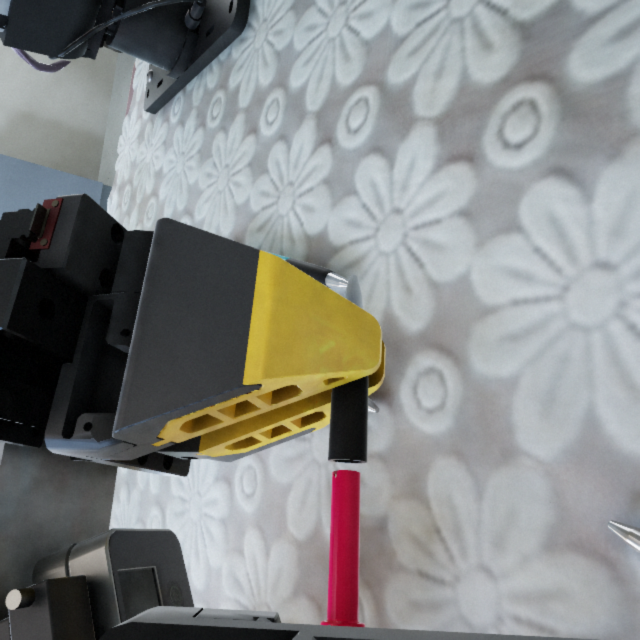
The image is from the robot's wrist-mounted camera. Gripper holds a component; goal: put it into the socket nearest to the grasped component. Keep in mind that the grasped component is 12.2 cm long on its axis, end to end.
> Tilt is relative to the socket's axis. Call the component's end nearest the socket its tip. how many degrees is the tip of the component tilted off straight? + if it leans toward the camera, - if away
-6.8°

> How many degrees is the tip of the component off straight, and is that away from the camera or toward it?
6.8°, away from the camera

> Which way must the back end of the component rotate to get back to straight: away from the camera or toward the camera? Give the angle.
Away from the camera, 6.8°
